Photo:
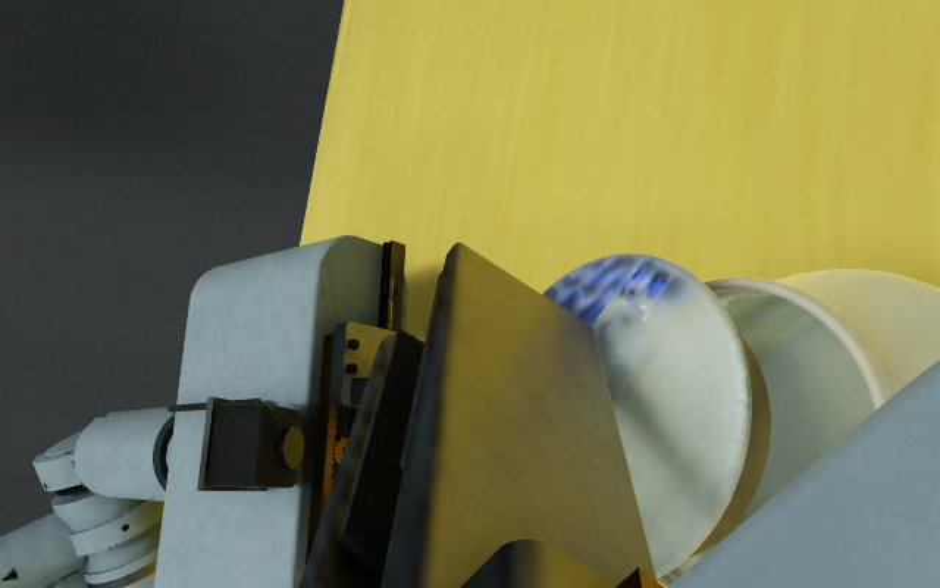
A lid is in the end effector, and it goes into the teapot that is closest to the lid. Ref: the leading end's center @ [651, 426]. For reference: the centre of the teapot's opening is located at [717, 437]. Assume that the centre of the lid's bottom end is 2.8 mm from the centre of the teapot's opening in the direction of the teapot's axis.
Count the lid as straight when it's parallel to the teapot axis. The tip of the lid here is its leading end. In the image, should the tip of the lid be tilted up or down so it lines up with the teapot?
up
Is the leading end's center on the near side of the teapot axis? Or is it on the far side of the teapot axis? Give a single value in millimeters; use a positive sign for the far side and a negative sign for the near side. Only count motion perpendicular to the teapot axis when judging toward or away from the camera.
13.2
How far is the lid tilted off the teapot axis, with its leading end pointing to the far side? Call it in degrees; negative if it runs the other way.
-2
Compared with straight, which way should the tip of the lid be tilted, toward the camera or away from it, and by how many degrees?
Away from the camera, 2°
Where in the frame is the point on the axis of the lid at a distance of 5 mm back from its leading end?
[635, 422]
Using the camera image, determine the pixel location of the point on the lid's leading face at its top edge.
[668, 300]
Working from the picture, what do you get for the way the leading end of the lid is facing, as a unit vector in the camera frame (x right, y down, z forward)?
[0.76, 0.26, 0.59]
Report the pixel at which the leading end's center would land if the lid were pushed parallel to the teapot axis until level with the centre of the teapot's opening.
[659, 427]
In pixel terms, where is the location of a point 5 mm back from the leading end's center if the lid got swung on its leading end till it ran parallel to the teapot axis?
[635, 424]
